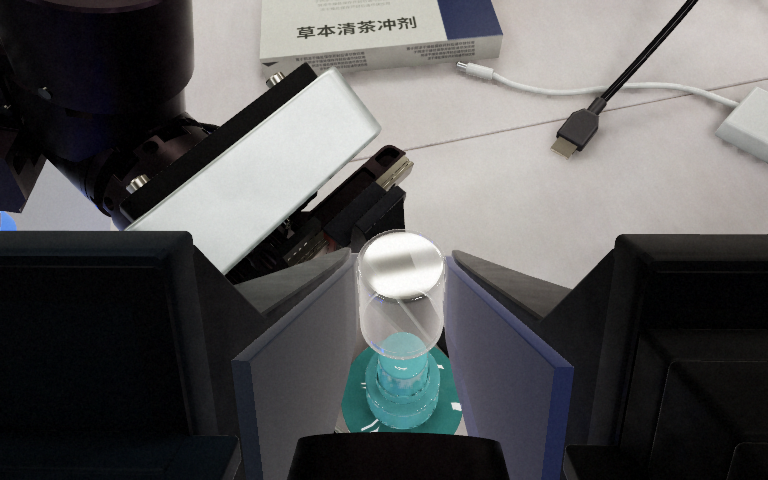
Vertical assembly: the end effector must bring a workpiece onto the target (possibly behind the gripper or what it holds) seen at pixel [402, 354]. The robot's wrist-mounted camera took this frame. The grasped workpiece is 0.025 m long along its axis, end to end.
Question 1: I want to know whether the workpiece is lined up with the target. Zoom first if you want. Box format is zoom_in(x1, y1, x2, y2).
zoom_in(300, 190, 520, 410)
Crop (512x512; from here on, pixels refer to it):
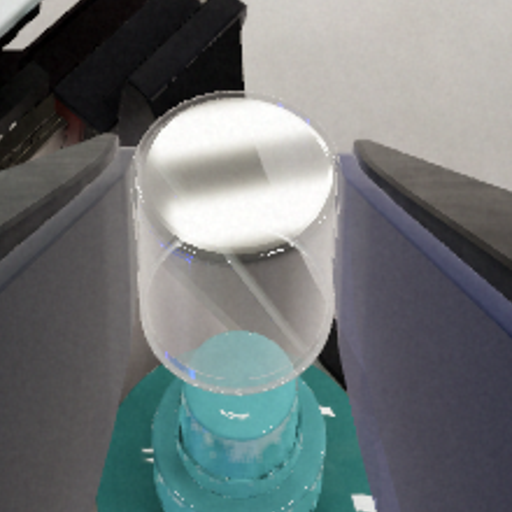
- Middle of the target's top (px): [239, 383]
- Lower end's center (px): [236, 305]
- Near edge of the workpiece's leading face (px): [237, 395]
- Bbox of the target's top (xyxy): [182, 328, 296, 440]
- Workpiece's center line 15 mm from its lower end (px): [236, 230]
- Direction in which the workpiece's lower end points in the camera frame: [0.03, 0.61, 0.79]
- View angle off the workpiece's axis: 28°
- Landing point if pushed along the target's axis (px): [237, 383]

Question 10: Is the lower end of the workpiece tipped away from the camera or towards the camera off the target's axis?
Towards
